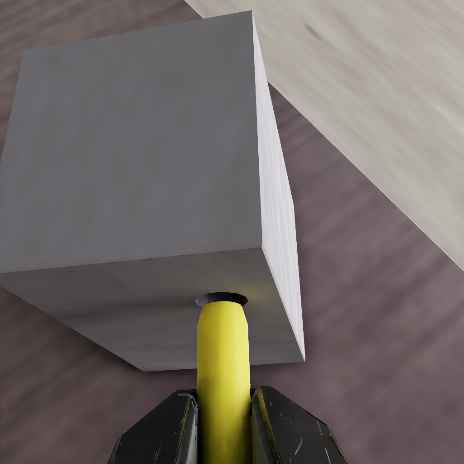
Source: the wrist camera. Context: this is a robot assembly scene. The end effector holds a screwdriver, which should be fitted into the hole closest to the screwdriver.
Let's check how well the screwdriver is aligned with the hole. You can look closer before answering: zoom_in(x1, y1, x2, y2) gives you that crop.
zoom_in(140, 210, 390, 460)
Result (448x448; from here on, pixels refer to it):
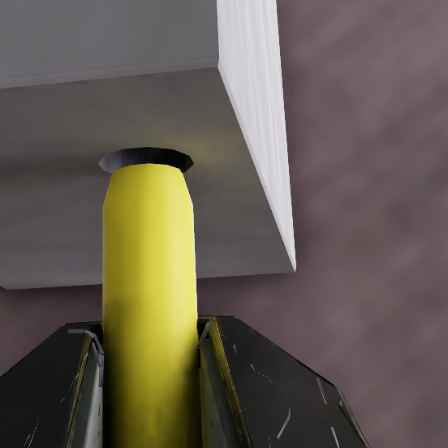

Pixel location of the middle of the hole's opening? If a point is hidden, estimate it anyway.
(146, 163)

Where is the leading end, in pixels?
(147, 174)

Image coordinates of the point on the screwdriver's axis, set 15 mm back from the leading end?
(150, 339)

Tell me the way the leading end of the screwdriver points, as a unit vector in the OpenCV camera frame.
[-0.03, -0.90, 0.43]

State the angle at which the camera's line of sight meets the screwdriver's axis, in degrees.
72

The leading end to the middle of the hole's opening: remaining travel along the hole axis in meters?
0.002 m

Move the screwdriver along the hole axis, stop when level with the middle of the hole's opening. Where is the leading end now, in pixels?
(147, 157)

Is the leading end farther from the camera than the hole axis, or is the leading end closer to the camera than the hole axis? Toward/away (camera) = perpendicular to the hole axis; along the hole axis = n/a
Closer

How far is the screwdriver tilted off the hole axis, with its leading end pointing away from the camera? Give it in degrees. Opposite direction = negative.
-1

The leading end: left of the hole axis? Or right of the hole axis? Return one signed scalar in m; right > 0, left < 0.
0.000

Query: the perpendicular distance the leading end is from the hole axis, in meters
0.002
